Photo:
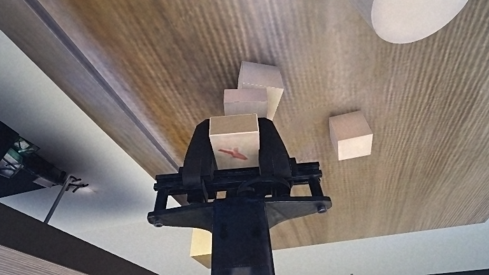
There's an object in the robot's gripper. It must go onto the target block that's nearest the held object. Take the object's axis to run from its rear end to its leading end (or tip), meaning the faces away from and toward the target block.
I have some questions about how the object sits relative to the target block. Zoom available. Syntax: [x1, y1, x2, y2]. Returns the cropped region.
[180, 80, 300, 200]
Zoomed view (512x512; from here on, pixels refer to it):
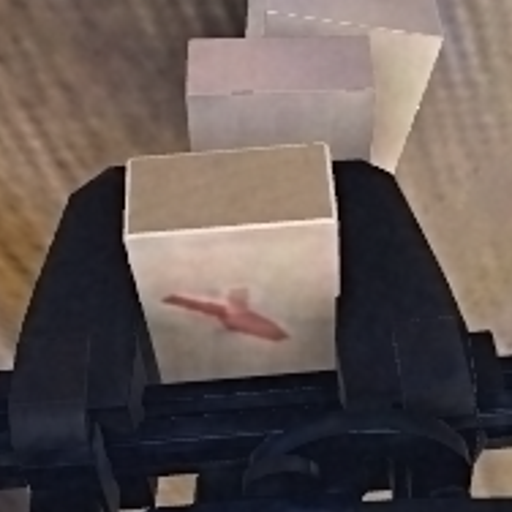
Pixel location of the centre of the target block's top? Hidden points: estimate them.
(282, 229)
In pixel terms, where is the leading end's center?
(244, 276)
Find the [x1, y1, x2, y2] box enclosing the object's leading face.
[125, 139, 335, 380]
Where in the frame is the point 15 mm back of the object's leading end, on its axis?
(248, 353)
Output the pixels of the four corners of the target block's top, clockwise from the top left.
(182, 93), (378, 88), (360, 335), (206, 339)
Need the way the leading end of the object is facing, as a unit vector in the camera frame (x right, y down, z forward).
[-0.06, -0.78, 0.62]
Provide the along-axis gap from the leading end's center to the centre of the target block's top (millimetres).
13 mm
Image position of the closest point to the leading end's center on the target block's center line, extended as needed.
(284, 286)
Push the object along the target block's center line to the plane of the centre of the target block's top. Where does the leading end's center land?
(244, 218)
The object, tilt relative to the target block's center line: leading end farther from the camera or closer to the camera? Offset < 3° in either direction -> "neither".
closer
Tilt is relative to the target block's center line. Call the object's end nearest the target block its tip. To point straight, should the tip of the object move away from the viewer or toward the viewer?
away
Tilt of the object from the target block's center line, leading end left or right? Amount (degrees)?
left, 1.9°
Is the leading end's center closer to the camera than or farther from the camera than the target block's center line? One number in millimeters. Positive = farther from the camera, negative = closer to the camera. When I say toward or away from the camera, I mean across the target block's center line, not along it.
-3
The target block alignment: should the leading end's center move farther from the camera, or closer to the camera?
farther
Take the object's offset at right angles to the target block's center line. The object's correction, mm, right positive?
6 mm
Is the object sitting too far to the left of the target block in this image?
Yes
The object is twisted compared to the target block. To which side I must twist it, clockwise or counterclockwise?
Clockwise
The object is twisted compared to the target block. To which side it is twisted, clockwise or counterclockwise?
Counterclockwise
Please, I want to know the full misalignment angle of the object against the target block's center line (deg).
4.8°
